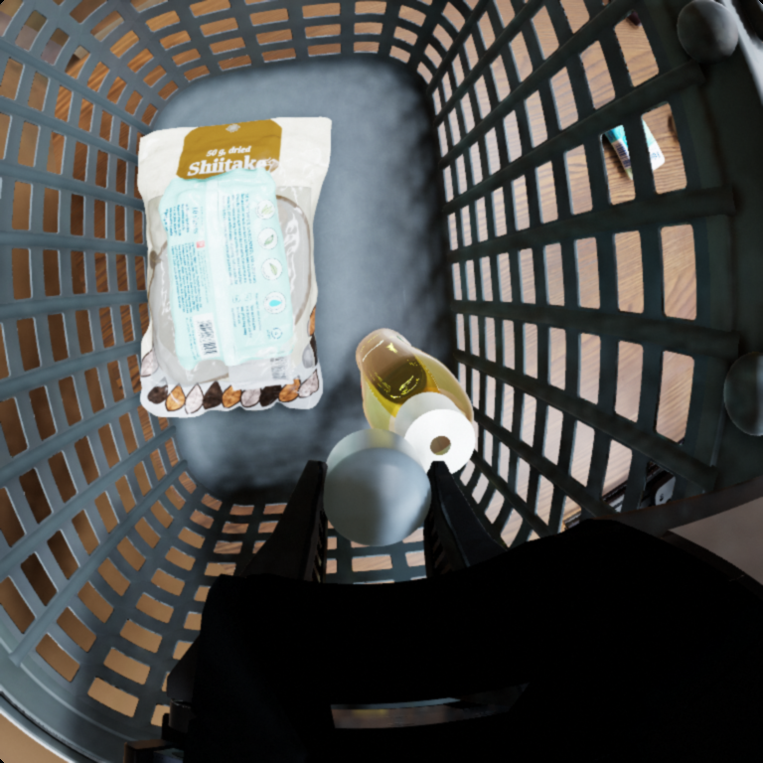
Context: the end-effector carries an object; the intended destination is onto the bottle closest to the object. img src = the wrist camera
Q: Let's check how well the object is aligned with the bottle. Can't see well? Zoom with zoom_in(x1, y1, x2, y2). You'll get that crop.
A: zoom_in(200, 290, 560, 650)
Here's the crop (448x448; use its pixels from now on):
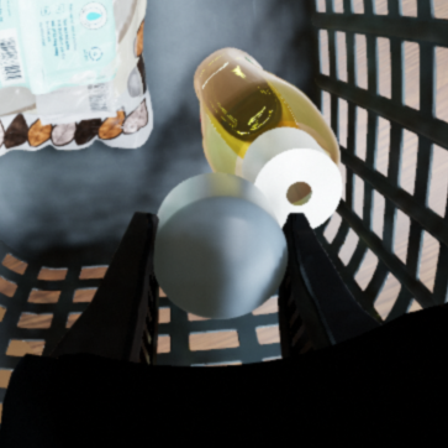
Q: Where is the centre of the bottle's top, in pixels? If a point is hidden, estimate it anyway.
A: [298, 193]
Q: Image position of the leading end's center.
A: [215, 230]
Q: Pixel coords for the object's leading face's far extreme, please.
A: [235, 278]
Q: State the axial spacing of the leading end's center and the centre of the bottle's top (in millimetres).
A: 7.0 mm
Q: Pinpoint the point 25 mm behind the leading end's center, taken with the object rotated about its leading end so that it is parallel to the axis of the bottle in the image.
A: [222, 278]
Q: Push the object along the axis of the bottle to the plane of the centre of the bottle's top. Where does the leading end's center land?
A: [214, 219]
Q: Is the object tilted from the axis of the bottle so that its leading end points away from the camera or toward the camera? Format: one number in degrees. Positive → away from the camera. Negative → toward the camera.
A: 5
